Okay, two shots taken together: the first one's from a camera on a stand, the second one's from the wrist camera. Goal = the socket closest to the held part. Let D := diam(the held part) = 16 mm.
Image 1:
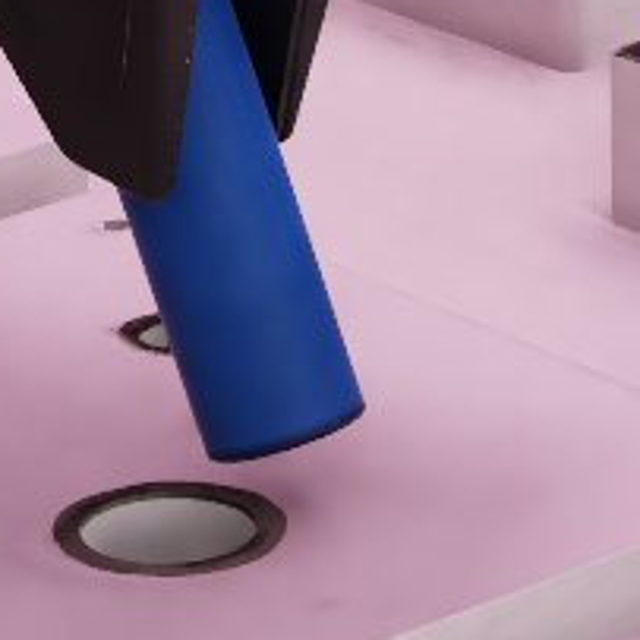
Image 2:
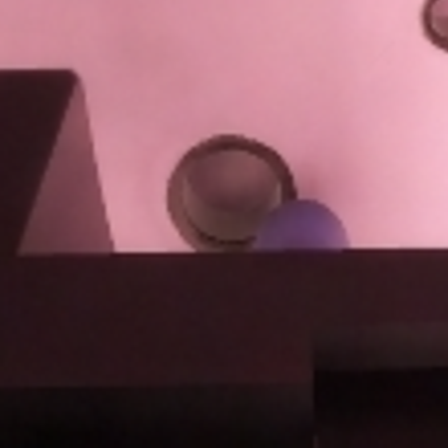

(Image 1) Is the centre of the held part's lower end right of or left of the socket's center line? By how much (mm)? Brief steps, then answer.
Leading end at (288, 436), socket at (168, 527)
Gap along the axis ≈ 6.7 mm
Pushed straight in, it lands at (290, 501)
Its miss has a component of 123.1 px right
Scale that way ≈ 10.47 px/mm
Offset = 123.1 / 10.47 = 11.8 mm
Answer: right, 11.8 mm
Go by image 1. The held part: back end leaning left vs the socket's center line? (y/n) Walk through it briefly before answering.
Leading end at (288, 436)
30 mm back along its center line: (189, 141)
If it were straight, that would be at (278, 143)
The difference has a component of 88.8 px left
At about 10.59 px/mm, that's 88.8 / 10.59 = 8.4 mm
Its back end leans asin(8.4 / 30) = 16° that way, so its leading end points right
Answer: yes
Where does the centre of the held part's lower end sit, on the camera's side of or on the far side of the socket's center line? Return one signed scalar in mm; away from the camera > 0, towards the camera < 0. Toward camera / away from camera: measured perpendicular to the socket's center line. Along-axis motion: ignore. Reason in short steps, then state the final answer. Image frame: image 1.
Image 1: leading end at (288, 436), socket at (168, 527)
Image 2: leading end at (302, 251), socket at (231, 197)
Let g be the gap along the axis, d the offset away from image 1's camera, and s the offset to the right in image 1
s ≈ 11.8 mm
In image 1 it looks 8.2 mm out along the axis: 0.91 g + 0.41 d = 8.2
In image 2 it looks 7.6 mm out along the axis: 0.53 g - 0.59 d + 0.61 s = 7.6
Solving: g = 6.6 mm, d = 5.3 mm
Answer: +5.3
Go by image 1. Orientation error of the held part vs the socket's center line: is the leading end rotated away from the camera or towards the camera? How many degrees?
towards, 13°
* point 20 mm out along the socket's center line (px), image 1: (160, 333)
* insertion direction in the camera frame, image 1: [0.06, 0.94, 0.34]
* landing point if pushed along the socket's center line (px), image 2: (300, 226)
